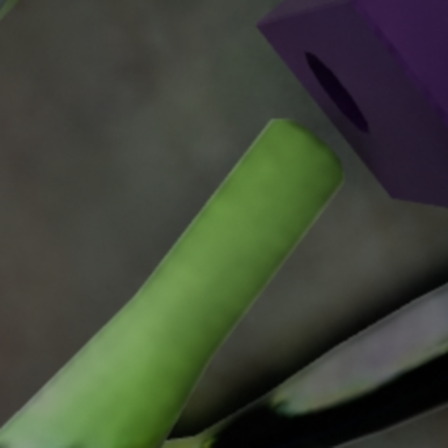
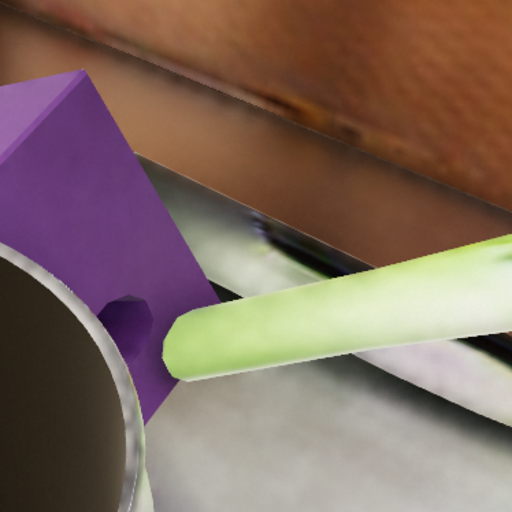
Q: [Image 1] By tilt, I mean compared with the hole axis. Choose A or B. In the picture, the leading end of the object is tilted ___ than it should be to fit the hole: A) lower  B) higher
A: B
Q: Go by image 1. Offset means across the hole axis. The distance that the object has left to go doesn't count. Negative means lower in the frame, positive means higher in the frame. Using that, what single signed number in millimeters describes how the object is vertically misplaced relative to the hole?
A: -2.5 mm
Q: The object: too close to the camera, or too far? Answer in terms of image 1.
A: Too far
